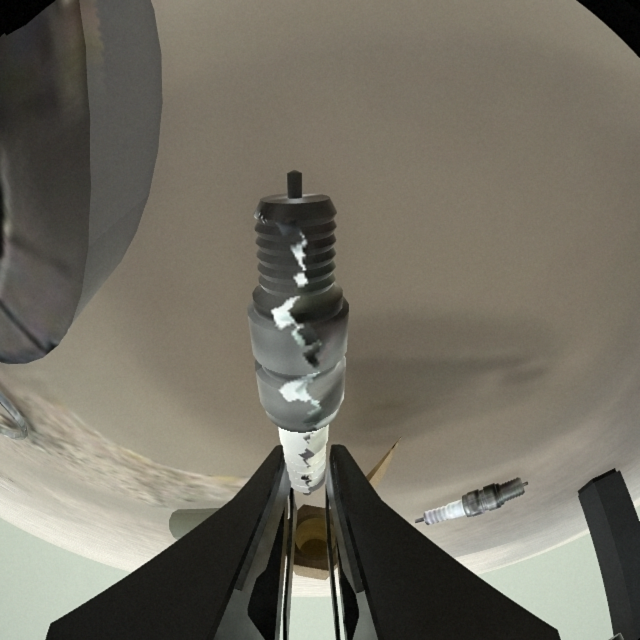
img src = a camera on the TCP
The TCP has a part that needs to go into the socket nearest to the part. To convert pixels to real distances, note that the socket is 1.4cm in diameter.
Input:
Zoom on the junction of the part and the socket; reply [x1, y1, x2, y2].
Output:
[220, 380, 410, 570]
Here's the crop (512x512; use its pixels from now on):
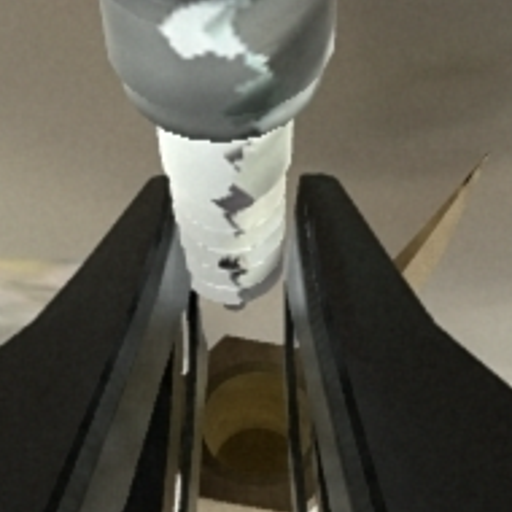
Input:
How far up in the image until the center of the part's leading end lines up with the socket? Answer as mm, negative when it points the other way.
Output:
-11.9
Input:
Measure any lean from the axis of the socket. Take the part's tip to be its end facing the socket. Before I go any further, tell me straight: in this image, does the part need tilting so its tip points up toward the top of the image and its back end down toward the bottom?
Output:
Yes
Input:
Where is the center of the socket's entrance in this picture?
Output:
(258, 422)
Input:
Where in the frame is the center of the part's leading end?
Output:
(235, 300)
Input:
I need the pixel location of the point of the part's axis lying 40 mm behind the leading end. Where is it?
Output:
(221, 62)
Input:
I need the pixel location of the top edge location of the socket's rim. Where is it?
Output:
(258, 371)
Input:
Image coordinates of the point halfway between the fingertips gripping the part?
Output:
(236, 222)
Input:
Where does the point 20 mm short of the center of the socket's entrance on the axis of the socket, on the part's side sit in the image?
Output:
(259, 386)
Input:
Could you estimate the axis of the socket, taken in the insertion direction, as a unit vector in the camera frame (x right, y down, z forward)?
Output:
[-0.01, 0.77, 0.64]
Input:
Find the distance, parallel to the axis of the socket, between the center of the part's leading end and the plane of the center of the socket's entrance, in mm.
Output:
Can't tell exactly from nearly end-on: roughly 10 to 23 mm. A side view would help.
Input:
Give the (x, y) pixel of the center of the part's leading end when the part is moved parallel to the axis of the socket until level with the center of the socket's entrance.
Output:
(237, 337)
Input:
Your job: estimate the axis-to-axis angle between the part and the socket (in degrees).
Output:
10°
